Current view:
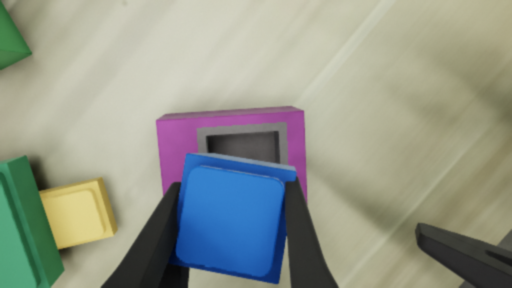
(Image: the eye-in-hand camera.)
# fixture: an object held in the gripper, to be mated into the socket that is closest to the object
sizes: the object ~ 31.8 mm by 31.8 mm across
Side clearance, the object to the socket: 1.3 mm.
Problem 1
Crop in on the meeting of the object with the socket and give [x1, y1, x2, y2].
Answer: [120, 88, 320, 288]
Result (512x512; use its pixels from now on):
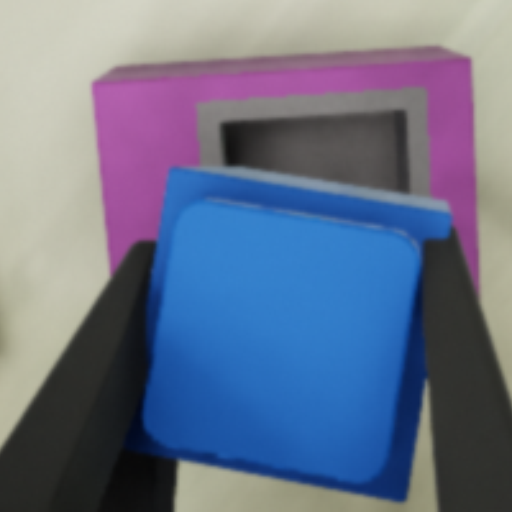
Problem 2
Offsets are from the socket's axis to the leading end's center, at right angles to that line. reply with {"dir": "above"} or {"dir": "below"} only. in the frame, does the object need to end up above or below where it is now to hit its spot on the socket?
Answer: {"dir": "above"}
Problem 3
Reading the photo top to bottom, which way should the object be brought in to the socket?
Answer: Toward the top
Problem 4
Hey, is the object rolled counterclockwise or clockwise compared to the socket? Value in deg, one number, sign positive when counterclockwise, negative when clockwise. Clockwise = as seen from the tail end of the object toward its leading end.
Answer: -12
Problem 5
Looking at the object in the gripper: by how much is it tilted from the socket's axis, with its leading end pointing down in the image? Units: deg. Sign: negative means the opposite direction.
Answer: 11
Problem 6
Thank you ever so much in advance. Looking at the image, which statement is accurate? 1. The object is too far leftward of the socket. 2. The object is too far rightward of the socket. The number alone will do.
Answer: 1
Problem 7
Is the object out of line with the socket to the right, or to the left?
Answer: left
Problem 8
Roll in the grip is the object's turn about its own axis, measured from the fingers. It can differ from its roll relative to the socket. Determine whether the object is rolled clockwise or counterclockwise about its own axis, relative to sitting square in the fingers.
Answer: Clockwise
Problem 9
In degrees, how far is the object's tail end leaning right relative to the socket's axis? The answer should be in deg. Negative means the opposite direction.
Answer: -10
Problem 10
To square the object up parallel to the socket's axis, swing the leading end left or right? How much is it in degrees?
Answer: Left, 10°
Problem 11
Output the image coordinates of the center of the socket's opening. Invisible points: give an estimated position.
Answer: [319, 207]
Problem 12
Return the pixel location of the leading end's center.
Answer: [324, 290]
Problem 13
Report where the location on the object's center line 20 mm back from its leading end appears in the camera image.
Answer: [307, 309]
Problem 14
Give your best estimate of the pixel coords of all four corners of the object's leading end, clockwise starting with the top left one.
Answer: [236, 166], [449, 201], [414, 417], [202, 377]
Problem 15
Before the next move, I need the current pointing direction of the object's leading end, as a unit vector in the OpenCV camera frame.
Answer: [0.09, 0.02, 1.00]
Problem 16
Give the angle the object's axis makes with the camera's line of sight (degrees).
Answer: 9°
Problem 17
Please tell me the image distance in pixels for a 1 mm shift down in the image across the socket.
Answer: 5.3
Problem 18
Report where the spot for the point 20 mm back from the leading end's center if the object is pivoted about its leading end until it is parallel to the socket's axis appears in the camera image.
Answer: [334, 338]
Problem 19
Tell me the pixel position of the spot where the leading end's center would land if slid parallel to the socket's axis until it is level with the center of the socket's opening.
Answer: [310, 224]
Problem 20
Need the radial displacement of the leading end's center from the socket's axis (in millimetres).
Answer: 3.6 mm
